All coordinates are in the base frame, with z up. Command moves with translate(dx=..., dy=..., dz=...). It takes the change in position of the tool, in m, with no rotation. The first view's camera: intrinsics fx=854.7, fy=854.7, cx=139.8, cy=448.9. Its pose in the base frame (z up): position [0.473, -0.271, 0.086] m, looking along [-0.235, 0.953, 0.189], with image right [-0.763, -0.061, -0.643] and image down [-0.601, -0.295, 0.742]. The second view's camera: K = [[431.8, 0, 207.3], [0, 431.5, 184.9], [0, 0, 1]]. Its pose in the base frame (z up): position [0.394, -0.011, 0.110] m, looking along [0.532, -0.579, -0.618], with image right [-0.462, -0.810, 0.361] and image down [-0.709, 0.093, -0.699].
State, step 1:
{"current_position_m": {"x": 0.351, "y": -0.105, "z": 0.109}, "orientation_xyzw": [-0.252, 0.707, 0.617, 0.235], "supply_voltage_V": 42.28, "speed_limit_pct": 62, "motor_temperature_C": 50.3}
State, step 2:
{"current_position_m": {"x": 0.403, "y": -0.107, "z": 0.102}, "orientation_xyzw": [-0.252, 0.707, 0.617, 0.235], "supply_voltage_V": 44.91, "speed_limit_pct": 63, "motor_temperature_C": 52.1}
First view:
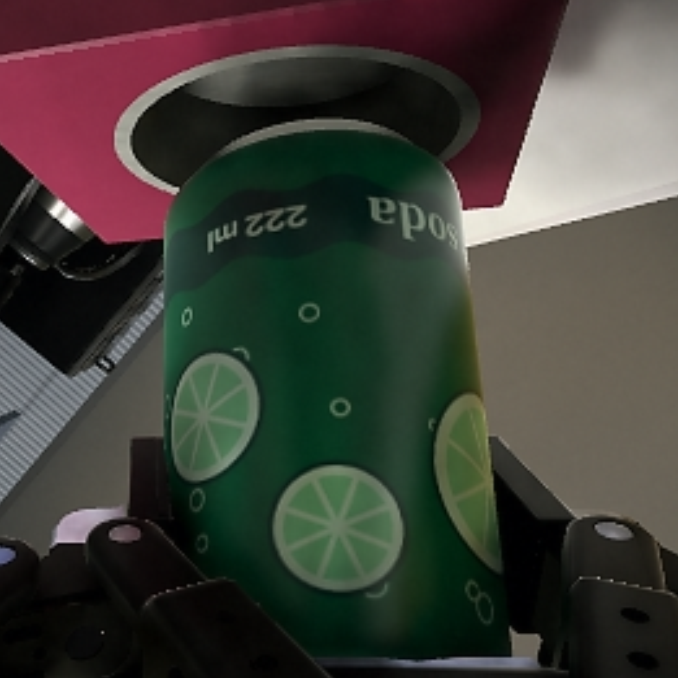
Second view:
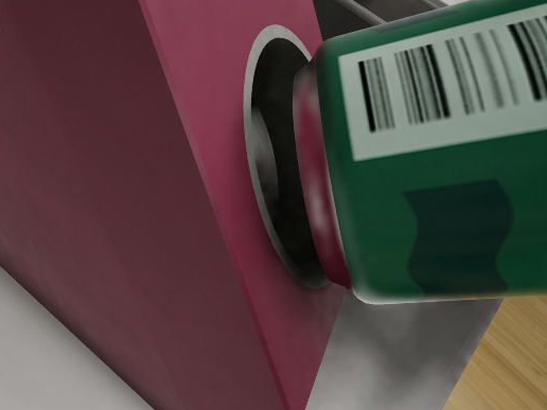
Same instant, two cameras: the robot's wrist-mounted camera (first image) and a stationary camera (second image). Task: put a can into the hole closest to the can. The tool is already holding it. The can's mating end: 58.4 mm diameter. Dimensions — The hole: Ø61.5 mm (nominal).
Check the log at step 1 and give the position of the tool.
{"x": 0.351, "y": -0.105, "z": 0.109}
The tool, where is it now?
{"x": 0.403, "y": -0.107, "z": 0.102}
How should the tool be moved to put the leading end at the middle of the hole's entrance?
translate(dx=0.010, dy=-0.009, dz=-0.004)
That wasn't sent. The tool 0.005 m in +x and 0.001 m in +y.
translate(dx=0.005, dy=0.001, dz=0.000)
